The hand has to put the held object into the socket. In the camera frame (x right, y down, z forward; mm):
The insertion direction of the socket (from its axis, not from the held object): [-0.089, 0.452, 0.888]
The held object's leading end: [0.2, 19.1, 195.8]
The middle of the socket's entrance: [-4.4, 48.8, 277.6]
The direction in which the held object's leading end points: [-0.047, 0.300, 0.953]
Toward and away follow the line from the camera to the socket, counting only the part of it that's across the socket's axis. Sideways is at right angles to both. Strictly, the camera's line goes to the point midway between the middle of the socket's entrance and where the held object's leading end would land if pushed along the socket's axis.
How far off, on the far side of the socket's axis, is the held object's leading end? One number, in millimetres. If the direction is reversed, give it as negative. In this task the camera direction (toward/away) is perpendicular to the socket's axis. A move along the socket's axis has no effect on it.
-11.1

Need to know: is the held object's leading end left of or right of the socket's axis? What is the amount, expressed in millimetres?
Left, 0.6 mm

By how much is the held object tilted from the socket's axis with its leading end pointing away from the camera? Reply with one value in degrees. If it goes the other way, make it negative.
+10
